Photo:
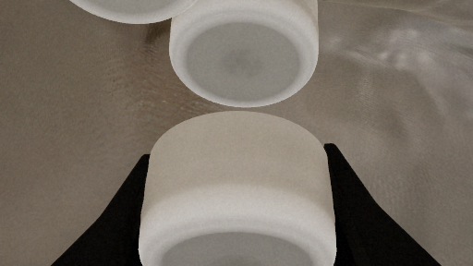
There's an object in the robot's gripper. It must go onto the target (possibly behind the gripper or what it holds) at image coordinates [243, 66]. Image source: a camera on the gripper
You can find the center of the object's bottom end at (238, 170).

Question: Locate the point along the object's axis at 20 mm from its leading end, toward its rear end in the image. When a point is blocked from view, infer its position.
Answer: (237, 229)
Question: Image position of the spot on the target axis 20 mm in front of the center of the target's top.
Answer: (241, 111)
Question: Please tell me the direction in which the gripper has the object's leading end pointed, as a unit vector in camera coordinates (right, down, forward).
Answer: [0.01, -0.77, 0.64]
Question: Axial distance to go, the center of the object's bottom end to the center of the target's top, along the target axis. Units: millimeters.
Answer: 42.3 mm
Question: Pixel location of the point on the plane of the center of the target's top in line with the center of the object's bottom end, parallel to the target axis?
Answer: (243, 66)
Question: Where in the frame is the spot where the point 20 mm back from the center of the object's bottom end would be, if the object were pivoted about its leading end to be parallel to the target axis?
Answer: (235, 231)
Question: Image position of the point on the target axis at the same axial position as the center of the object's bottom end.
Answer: (239, 170)
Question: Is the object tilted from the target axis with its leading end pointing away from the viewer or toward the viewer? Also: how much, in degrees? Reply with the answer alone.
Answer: 5° away
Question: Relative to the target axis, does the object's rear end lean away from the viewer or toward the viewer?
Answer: toward
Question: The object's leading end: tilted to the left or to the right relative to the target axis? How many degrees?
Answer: 1° left
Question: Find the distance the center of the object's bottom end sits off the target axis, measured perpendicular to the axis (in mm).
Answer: 0.2
